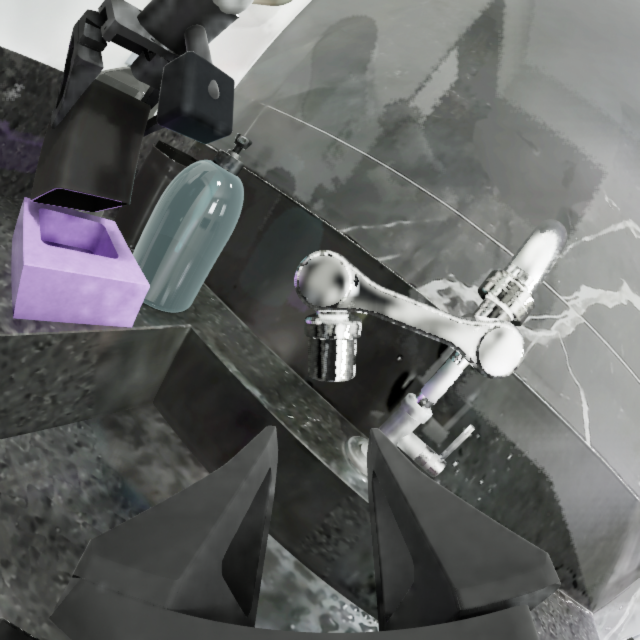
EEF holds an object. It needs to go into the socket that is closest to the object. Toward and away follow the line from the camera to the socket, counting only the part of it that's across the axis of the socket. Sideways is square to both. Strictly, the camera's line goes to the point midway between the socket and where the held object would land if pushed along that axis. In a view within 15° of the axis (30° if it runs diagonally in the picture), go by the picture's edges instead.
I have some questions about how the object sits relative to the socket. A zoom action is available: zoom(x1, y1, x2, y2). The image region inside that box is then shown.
zoom(0, 90, 260, 350)
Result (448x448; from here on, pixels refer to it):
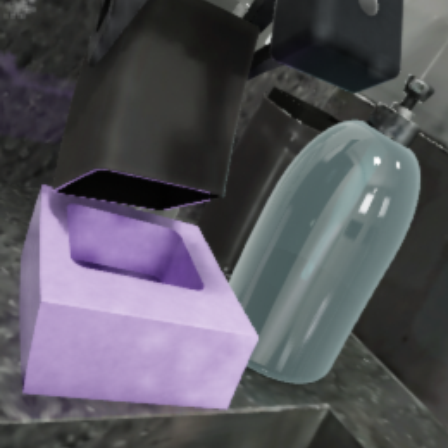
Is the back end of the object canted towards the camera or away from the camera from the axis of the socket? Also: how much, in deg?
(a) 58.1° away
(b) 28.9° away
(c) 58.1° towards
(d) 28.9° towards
b
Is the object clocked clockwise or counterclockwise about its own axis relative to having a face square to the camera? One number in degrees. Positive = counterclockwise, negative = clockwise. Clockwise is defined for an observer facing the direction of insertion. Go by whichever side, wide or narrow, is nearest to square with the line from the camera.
24.5
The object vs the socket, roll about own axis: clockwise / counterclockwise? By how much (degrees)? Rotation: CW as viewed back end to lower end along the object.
Counterclockwise, 9.9°
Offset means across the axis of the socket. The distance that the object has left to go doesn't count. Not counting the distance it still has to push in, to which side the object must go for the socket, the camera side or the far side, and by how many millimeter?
To the far side, 3.5 mm.
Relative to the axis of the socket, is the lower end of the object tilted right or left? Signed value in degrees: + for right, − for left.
14.5
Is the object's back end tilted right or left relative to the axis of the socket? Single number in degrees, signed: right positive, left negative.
-14.5
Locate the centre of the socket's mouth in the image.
(132, 244)
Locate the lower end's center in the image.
(134, 192)
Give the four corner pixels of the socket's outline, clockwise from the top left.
(66, 201), (179, 231), (207, 293), (71, 264)
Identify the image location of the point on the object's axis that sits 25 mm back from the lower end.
(144, 140)
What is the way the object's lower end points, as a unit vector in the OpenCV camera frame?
[-0.09, 0.99, 0.10]
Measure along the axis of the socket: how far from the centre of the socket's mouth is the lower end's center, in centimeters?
2.52 cm
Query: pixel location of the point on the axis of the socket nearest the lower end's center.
(151, 197)
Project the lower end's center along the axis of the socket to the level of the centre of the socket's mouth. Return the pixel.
(115, 241)
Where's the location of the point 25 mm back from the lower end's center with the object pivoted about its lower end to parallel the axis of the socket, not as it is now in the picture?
(156, 142)
